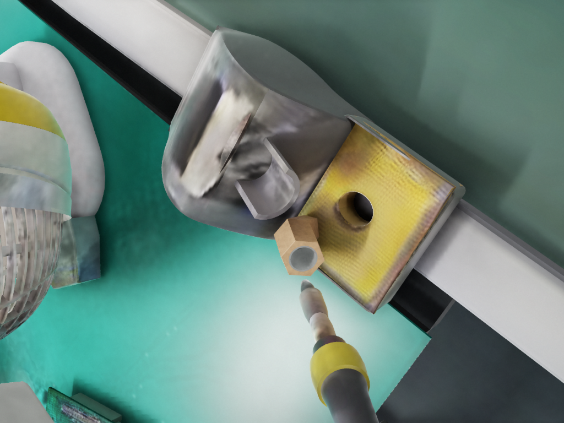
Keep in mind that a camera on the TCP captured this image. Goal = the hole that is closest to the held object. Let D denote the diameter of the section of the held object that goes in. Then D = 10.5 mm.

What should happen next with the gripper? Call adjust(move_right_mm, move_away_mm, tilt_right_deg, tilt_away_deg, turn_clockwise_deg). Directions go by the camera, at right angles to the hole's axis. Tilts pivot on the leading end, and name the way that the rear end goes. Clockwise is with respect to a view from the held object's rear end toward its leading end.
adjust(3.1, 0.0, 0, 5, 0)

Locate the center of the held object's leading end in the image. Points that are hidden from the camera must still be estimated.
(304, 281)

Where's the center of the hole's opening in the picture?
(303, 258)

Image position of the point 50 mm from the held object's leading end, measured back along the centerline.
(325, 337)

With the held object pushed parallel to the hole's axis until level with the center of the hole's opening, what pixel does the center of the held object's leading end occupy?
(297, 260)

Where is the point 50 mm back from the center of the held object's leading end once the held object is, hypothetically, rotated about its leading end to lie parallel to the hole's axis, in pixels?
(327, 346)
